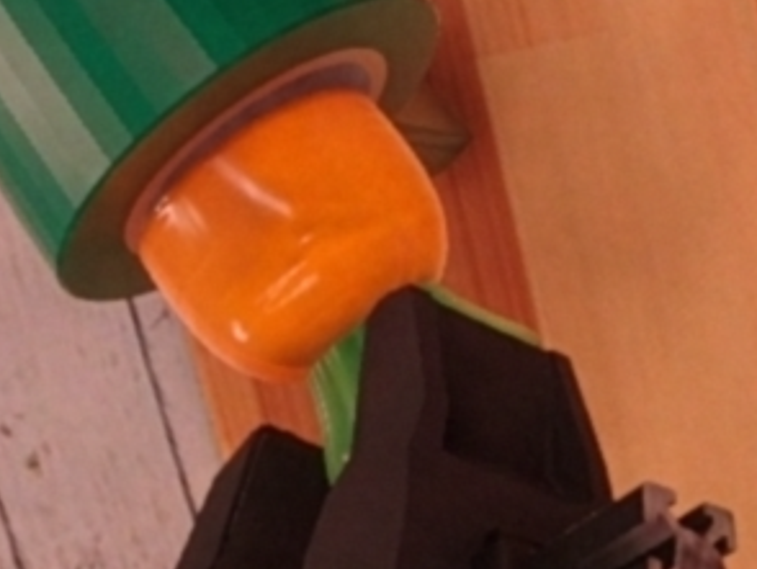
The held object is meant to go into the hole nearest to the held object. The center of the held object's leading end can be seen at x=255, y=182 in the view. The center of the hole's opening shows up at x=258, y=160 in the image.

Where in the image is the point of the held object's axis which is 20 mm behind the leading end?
x=342, y=299
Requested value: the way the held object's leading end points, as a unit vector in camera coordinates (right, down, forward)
[-0.58, -0.73, 0.35]
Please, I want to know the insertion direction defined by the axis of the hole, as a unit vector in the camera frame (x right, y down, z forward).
[-0.60, -0.74, 0.31]
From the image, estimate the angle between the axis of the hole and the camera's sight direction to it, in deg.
71°
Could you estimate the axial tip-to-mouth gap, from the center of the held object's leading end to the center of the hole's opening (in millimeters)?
3 mm
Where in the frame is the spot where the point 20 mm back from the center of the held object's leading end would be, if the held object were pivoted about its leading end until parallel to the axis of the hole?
x=345, y=299
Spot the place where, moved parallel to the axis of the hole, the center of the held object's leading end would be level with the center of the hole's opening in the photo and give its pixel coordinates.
x=242, y=164
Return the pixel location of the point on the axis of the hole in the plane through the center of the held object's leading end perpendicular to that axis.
x=272, y=177
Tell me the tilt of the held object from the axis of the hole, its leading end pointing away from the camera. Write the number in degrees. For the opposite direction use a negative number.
3
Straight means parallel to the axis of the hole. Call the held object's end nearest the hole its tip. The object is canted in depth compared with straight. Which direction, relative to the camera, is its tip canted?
Away from the camera
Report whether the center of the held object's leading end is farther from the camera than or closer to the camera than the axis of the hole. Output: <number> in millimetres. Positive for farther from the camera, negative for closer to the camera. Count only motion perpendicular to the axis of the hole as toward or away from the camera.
-3
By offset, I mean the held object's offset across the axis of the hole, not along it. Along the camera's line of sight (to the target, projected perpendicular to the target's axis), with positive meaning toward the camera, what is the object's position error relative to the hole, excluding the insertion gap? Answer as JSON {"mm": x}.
{"mm": 3}
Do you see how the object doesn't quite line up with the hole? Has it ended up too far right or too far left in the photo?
It's ended up too far left.
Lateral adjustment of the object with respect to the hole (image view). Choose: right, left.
Right
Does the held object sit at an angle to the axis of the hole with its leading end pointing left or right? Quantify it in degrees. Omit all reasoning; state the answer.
right, 1°
